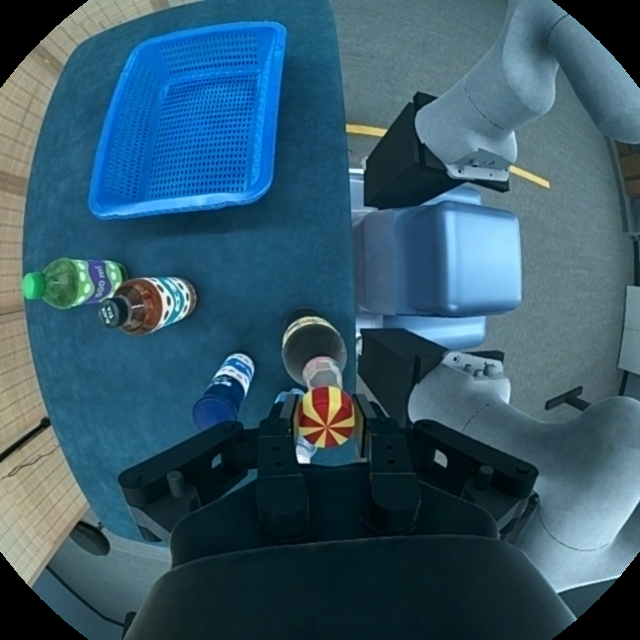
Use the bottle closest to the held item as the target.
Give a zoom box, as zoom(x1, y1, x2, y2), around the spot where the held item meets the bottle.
zoom(270, 360, 380, 470)
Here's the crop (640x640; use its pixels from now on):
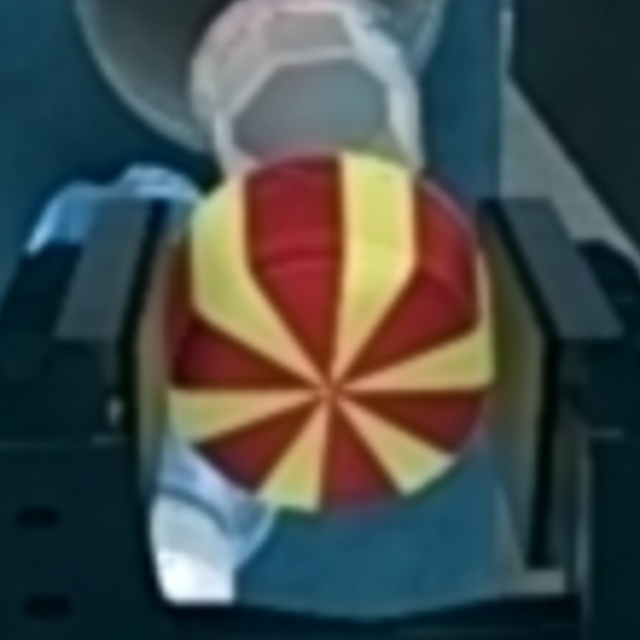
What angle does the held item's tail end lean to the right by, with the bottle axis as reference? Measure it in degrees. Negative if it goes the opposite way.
-7
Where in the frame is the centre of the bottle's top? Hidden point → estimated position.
[322, 142]
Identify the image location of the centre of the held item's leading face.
[325, 293]
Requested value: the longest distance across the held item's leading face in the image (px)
318 px
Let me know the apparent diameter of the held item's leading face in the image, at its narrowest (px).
270 px
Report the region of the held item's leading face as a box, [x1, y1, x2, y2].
[165, 150, 483, 423]
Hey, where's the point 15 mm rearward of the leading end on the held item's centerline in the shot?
[329, 373]
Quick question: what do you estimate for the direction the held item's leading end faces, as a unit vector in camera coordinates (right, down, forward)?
[-0.01, -0.19, 0.98]
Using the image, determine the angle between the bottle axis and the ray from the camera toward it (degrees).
24 deg
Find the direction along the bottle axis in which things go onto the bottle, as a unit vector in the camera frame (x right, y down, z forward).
[-0.12, -0.15, 0.98]
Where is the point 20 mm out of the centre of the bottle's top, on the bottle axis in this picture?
[346, 210]
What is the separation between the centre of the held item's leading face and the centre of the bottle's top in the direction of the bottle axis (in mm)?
38.9 mm
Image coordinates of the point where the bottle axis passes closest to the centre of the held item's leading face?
[375, 287]
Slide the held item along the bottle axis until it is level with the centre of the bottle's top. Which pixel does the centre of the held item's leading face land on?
[281, 147]
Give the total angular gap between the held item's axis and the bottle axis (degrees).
7 deg
